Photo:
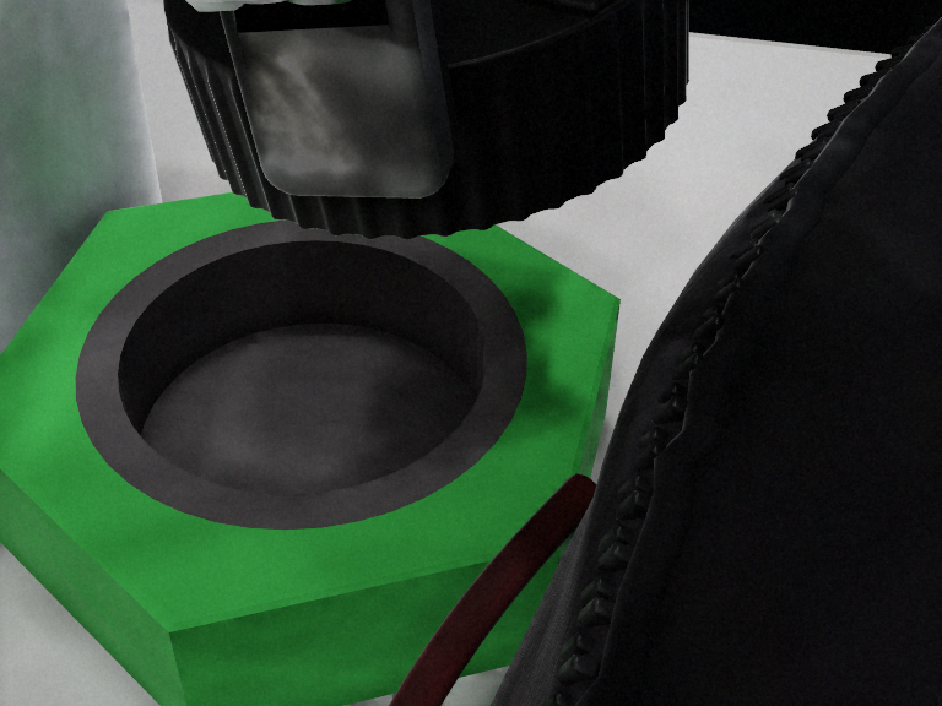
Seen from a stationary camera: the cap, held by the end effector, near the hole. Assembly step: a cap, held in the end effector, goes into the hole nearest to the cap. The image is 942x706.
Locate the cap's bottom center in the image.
(446, 98)
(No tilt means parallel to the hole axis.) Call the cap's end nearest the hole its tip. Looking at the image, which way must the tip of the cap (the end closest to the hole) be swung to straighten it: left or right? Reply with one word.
left
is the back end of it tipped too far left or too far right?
left
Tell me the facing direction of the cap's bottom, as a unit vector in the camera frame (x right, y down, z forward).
[0.13, 0.75, 0.65]
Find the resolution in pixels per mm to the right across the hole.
5.2
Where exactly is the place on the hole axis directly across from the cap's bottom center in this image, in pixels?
(272, 18)
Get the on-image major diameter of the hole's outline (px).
368
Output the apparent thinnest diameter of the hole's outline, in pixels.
250
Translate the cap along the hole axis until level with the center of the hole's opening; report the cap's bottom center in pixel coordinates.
(444, 440)
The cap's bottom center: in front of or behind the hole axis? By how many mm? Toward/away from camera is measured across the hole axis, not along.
24 mm in front
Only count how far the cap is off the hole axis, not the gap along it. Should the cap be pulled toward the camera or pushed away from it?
pushed
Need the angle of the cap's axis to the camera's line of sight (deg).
61
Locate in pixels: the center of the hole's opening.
(304, 354)
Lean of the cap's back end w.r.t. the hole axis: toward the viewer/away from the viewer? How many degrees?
3° away
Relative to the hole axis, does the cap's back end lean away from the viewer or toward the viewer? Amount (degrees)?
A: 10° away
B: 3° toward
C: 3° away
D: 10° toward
C
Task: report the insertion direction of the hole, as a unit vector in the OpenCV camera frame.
[-0.02, 0.73, 0.69]
